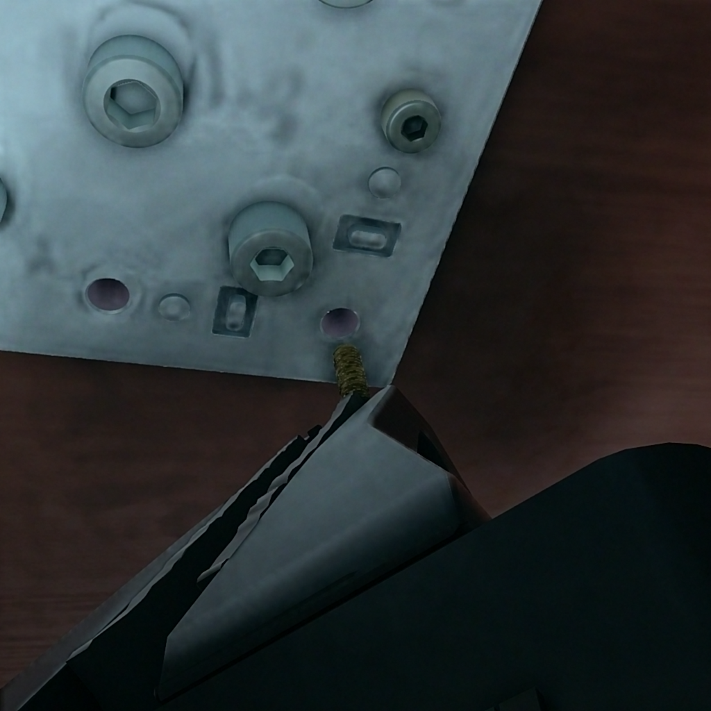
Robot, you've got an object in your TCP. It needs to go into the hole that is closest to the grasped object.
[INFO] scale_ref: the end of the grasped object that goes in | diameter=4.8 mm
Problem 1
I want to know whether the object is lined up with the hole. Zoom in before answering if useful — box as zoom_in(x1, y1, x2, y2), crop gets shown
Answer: zoom_in(290, 290, 410, 410)
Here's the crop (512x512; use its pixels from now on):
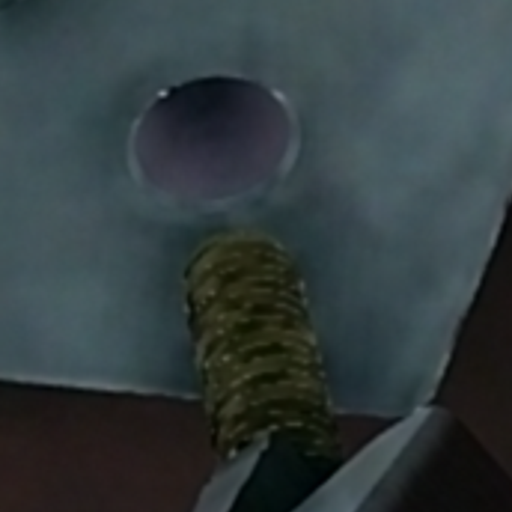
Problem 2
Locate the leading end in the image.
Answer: (238, 261)
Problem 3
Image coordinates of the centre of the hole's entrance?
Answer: (213, 144)
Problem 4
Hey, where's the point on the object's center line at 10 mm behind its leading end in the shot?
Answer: (273, 423)
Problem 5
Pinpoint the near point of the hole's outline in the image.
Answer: (199, 82)
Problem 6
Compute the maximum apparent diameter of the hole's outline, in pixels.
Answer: 158
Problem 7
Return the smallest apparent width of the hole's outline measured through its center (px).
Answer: 123
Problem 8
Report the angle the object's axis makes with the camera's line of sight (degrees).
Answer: 40.2
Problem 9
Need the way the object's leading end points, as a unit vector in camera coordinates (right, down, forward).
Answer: [-0.15, -0.63, 0.76]
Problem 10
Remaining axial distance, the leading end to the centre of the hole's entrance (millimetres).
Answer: 3.0 mm
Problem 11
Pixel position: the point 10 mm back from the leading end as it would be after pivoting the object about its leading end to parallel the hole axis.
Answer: (275, 425)
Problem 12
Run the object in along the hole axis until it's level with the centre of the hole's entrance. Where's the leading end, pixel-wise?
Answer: (227, 216)
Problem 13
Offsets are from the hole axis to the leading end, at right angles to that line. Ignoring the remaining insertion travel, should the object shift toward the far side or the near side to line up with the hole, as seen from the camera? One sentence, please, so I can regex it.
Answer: It should shift toward the near side.
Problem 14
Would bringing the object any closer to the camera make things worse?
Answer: No
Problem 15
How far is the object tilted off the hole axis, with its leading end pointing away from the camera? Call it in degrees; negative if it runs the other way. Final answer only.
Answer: 0.9
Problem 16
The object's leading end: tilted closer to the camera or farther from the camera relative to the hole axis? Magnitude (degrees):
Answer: 0.9° farther
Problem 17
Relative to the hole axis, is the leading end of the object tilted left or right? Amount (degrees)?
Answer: 0.4° right
